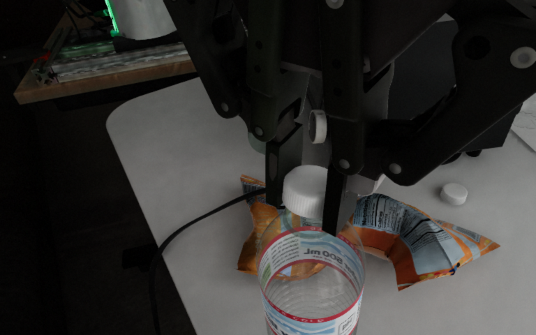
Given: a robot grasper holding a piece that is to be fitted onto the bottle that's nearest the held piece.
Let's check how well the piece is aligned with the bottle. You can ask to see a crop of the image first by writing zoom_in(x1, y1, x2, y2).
zoom_in(240, 140, 360, 260)
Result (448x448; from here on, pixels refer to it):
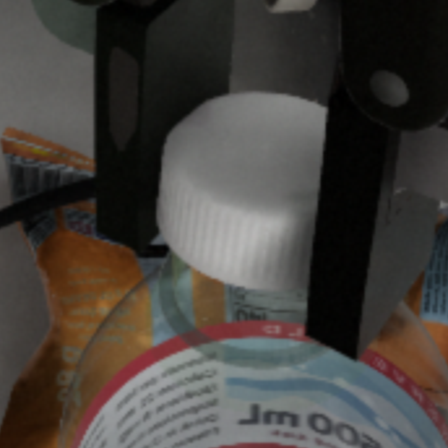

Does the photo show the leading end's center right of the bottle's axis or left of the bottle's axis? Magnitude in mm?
0 mm

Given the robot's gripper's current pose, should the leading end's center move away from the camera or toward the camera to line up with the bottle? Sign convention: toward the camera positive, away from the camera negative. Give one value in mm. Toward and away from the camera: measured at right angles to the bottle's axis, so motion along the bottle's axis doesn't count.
0

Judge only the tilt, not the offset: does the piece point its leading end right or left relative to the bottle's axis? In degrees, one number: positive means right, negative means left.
-7

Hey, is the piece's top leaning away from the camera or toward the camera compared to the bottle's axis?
away

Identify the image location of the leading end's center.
[261, 217]

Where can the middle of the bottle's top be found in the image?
[261, 280]

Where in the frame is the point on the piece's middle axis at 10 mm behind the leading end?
[269, 156]

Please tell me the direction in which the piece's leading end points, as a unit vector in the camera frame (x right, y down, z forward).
[-0.04, 0.82, 0.58]

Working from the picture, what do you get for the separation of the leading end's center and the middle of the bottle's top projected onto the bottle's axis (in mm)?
12 mm

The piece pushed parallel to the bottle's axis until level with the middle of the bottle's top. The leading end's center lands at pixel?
[261, 282]

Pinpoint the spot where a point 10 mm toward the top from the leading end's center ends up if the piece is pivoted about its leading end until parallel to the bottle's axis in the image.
[260, 161]
